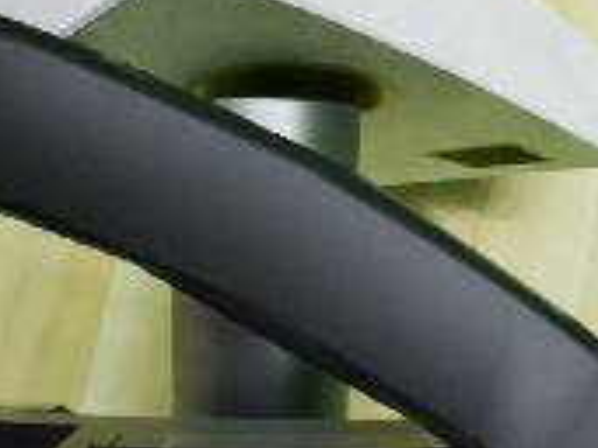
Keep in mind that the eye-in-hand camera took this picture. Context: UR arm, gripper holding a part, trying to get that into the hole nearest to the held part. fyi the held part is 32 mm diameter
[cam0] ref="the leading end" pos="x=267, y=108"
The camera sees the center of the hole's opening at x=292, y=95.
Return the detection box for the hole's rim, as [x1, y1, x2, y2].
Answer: [198, 66, 385, 117]
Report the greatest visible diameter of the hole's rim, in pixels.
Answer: 187
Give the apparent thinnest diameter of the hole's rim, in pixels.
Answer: 51
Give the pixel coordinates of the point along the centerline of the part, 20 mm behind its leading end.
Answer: x=264, y=224
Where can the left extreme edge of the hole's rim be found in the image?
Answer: x=199, y=94
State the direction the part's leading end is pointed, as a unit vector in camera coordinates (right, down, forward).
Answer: [0.03, -0.99, -0.15]
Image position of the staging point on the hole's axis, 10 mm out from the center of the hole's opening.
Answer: x=291, y=150
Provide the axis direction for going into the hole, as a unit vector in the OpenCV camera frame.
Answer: [0.02, -1.00, -0.02]
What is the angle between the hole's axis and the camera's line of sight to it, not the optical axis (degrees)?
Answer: 74
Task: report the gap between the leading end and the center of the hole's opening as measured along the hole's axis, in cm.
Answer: 0.32
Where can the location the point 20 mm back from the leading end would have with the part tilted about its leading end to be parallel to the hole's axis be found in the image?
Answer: x=264, y=224
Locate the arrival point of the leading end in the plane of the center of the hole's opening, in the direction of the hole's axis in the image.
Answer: x=267, y=90
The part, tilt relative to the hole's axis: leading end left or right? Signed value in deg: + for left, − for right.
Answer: 0
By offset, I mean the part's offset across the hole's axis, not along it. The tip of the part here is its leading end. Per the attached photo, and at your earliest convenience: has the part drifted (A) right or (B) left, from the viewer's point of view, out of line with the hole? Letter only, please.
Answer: B
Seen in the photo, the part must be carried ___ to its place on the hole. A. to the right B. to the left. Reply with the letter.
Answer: A
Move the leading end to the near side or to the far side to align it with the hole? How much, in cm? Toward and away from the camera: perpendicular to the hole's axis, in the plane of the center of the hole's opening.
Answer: Hard to tell from this view: somewhere between 0.40 cm to the near side and 0.60 cm to the far side. I'd look again from closer, or from another side.
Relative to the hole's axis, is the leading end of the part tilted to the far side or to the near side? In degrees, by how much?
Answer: 8 degrees to the near side
